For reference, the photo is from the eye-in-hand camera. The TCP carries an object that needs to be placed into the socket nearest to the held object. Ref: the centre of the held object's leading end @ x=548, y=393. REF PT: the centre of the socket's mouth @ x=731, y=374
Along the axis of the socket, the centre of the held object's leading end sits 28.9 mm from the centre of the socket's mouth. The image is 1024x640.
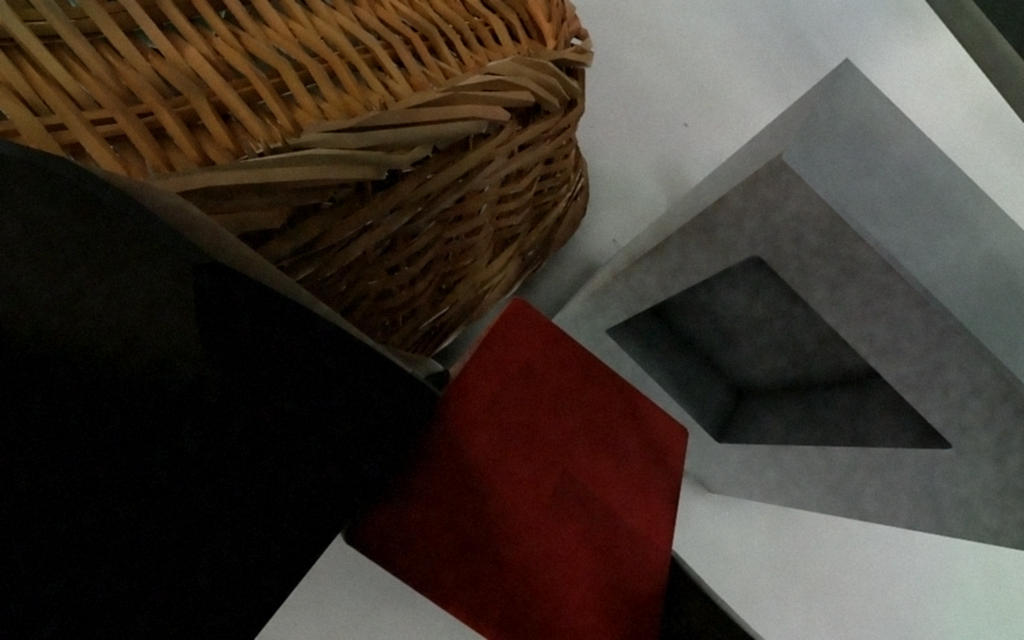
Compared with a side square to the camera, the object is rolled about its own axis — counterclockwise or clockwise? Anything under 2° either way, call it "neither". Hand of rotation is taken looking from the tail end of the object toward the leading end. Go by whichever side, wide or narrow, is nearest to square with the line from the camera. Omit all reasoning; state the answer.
clockwise

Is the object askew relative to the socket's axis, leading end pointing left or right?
left

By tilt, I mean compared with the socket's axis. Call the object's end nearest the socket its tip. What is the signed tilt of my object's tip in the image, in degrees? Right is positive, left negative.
-13°

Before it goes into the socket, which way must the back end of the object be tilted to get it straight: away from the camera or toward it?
The back end must be tilted 8° away from the camera.

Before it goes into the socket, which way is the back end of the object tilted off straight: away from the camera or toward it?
The back end is tilted 8° toward the camera.

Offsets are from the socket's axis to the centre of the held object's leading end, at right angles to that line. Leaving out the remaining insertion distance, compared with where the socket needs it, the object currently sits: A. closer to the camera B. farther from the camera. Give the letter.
B
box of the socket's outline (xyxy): [603, 252, 956, 449]
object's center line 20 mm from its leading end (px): x=516, y=459
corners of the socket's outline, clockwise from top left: x=603, y=330, x=756, y=252, x=956, y=449, x=718, y=443
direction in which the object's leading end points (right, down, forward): [0.45, -0.65, 0.61]
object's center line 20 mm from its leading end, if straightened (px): x=501, y=452
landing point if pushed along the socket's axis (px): x=603, y=325
